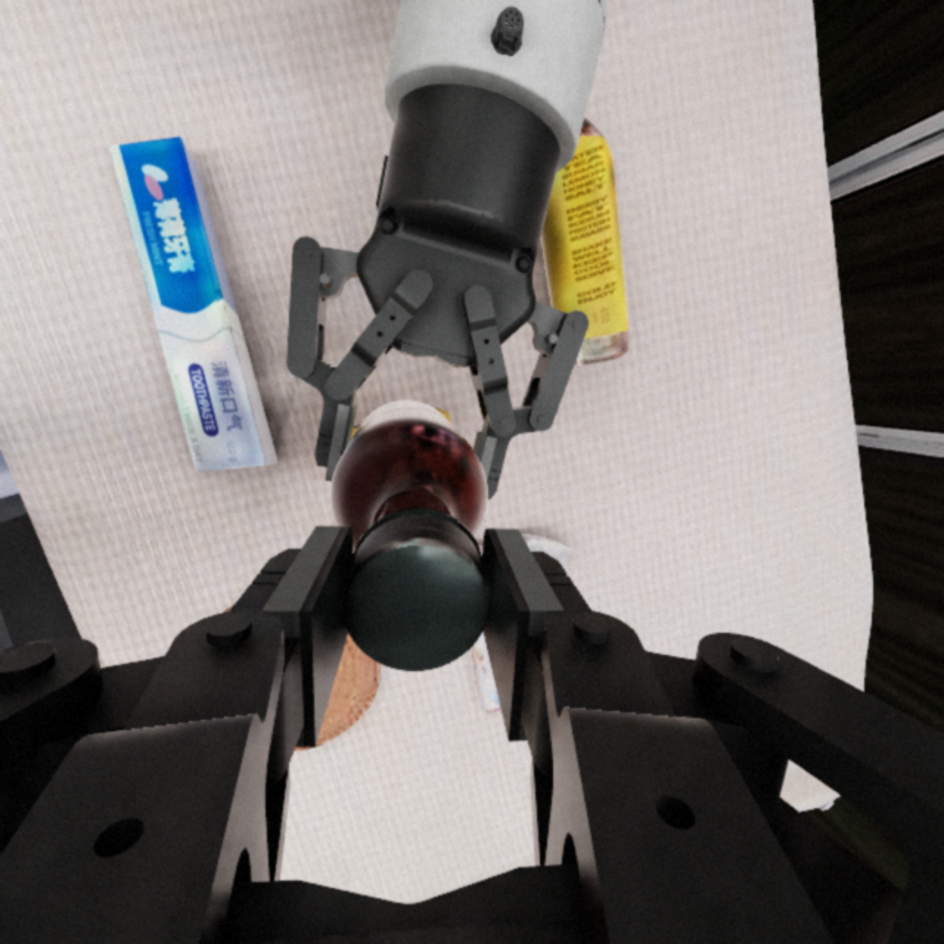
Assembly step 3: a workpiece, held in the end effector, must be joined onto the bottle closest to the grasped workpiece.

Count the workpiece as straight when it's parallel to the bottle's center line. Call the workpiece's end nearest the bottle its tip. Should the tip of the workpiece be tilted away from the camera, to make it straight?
Yes
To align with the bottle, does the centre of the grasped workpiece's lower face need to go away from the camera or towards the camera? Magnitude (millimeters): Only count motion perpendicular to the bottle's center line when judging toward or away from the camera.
Away, 4 mm
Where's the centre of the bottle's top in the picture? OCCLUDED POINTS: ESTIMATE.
(414, 541)
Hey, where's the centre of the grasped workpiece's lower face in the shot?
(417, 569)
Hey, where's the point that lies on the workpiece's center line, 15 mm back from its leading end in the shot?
(417, 604)
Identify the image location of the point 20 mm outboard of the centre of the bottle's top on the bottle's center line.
(415, 566)
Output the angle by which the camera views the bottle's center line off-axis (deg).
18°
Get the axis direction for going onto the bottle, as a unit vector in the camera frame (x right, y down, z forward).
[-0.13, -0.18, 0.98]
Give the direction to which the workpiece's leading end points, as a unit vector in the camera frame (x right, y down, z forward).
[-0.10, -0.28, 0.96]
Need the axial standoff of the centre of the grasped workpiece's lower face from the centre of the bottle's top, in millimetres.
31 mm
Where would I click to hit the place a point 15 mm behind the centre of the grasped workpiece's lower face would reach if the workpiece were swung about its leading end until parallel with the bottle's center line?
(419, 597)
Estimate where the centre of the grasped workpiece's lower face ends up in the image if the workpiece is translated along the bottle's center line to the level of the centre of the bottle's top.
(415, 529)
